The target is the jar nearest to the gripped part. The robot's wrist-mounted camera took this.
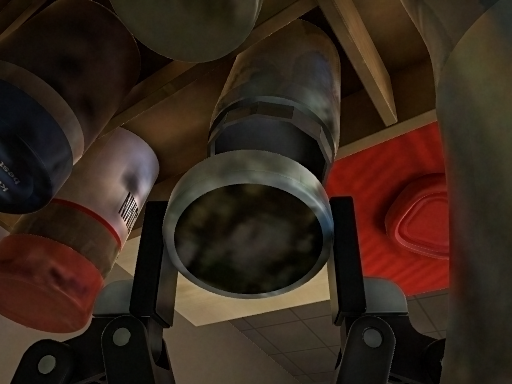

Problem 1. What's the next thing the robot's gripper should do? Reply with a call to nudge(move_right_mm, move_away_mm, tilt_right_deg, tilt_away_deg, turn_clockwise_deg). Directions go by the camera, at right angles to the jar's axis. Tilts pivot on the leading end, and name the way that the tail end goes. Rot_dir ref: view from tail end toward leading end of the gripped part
nudge(2.3, 1.4, -8, 9, 0)

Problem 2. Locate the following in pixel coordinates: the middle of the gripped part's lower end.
[249, 219]

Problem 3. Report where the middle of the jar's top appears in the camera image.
[267, 167]

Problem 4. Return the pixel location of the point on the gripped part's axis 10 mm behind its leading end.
[249, 240]

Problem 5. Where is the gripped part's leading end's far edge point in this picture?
[239, 274]

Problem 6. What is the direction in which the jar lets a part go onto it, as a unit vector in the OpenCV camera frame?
[0.15, -0.69, 0.71]

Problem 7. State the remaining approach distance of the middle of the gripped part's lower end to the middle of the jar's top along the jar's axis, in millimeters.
29 mm

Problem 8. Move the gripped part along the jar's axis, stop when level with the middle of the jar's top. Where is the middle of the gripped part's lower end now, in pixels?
[261, 163]

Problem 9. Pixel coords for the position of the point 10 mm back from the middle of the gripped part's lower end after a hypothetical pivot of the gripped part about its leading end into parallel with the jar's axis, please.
[244, 242]
